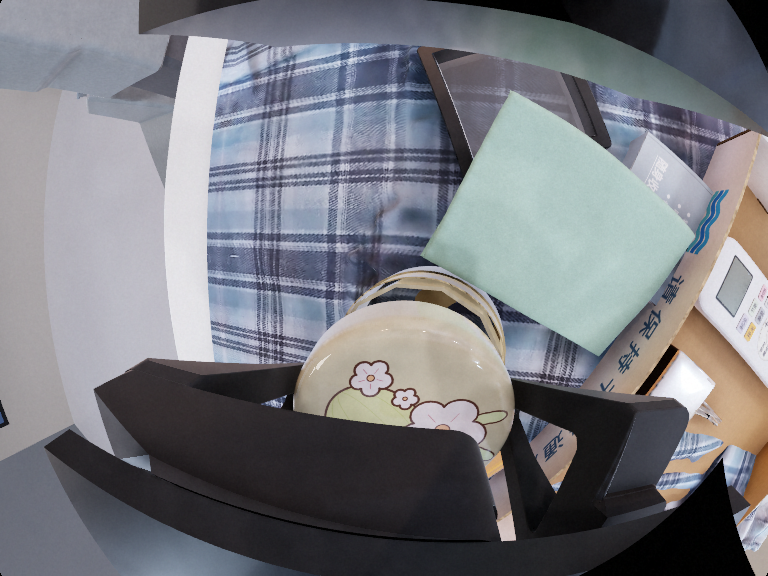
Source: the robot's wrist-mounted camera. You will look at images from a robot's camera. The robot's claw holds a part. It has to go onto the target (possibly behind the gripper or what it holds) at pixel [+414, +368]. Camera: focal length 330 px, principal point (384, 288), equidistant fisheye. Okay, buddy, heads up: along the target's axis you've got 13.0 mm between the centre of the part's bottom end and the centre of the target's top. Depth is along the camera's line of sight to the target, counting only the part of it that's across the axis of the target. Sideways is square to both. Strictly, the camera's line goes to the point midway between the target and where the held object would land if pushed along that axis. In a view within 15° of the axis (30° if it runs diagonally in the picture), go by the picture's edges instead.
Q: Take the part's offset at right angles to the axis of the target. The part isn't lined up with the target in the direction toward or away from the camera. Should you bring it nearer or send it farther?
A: Nearer

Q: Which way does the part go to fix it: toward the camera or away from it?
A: Toward the camera, 6.0 mm.

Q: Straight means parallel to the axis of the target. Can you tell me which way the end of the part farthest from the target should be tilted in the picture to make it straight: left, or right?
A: Left
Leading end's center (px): (404, 397)
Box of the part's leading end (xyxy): [304, 300, 504, 467]
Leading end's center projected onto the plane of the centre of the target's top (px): (411, 382)
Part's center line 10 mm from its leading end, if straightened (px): (397, 411)
